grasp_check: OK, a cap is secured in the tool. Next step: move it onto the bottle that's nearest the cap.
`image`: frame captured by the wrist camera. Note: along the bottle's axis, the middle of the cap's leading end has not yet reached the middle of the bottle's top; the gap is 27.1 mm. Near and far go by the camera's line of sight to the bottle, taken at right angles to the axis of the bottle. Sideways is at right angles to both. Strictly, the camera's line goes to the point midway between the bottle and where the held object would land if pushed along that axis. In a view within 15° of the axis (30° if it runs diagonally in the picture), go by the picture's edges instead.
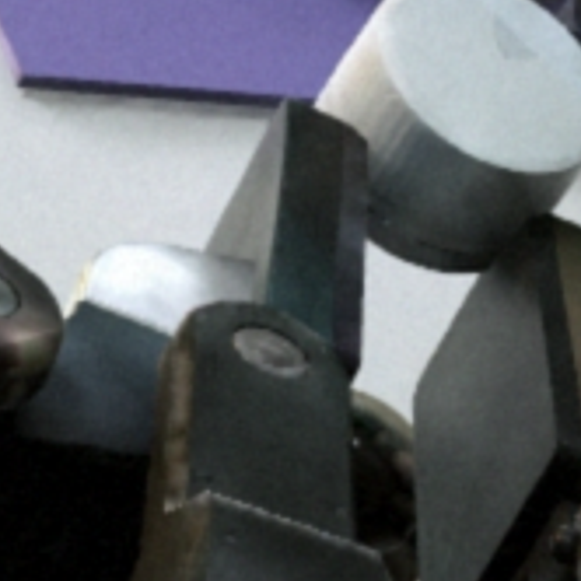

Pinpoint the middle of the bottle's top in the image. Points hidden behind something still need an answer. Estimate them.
(361, 453)
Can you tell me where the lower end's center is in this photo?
(421, 171)
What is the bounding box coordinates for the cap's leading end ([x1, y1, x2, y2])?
[305, 72, 533, 276]
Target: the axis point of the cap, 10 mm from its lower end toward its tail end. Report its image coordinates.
(474, 97)
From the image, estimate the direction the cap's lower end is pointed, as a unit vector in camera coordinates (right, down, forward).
[-0.42, 0.56, 0.72]
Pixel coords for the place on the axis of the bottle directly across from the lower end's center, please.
(513, 258)
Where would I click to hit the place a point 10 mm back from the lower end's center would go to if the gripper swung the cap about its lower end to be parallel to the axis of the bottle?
(481, 88)
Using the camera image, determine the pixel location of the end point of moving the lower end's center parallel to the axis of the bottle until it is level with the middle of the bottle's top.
(279, 372)
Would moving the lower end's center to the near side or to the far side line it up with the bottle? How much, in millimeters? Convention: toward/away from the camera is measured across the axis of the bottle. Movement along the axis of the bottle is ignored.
2 mm to the near side
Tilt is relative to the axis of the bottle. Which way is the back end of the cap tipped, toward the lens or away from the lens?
Toward the lens
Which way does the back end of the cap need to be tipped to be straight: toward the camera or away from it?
The back end needs to be tipped away from the camera.
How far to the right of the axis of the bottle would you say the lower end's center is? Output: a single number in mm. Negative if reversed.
-11
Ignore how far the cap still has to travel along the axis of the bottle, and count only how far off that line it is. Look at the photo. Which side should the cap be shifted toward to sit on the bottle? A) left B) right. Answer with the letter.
B
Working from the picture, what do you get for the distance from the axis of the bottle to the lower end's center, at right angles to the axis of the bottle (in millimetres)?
11
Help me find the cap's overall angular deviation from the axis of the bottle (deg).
9
